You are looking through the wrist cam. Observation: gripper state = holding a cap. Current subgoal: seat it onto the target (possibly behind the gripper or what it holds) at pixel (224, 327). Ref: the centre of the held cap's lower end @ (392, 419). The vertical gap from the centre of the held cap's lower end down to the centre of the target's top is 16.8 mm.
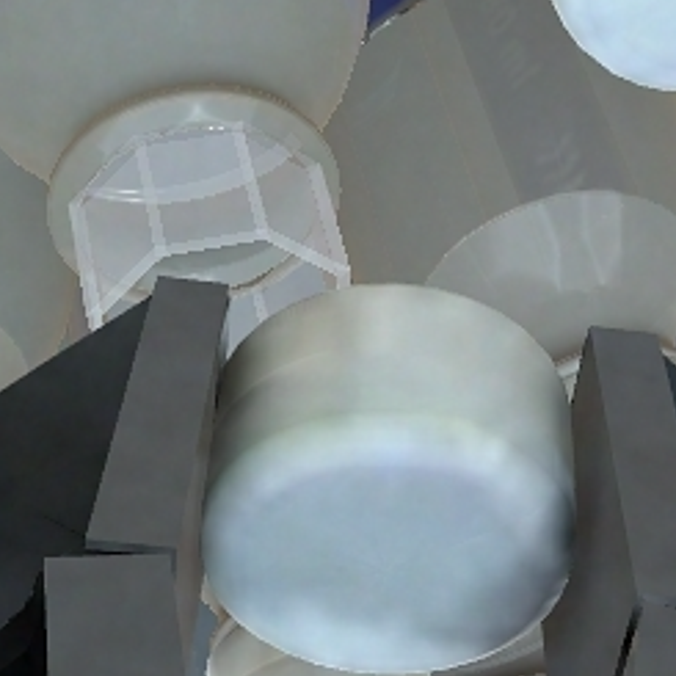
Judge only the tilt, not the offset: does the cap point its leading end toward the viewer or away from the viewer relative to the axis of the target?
away
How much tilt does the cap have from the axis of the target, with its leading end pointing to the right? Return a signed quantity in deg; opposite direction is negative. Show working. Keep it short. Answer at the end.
Leading end at (392, 419)
10 mm back along its center line: (389, 499)
If it were straight, that would be at (417, 508)
The difference has a component of 26.0 px to the left
At about 11.52 px/mm, that's 26.0 / 11.52 = 2.3 mm
Its tail end leans asin(2.3 / 10) = 13° that way, so its leading end points to the right
=> 13
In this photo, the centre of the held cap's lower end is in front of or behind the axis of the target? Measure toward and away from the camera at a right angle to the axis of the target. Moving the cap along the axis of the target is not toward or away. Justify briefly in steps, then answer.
Leading end at (392, 419), target at (224, 327)
Gap along the axis ≈ 16.8 mm
Pushed straight on, it lands at (352, 282)
Its miss has a component of 12.9 px toward the viewer
Scale that way ≈ 6.79 px/mm
Offset = 12.9 / 6.79 = 1.9 mm
=> in front
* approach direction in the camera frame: [-0.25, -0.80, 0.54]
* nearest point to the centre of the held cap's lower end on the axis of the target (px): (255, 465)
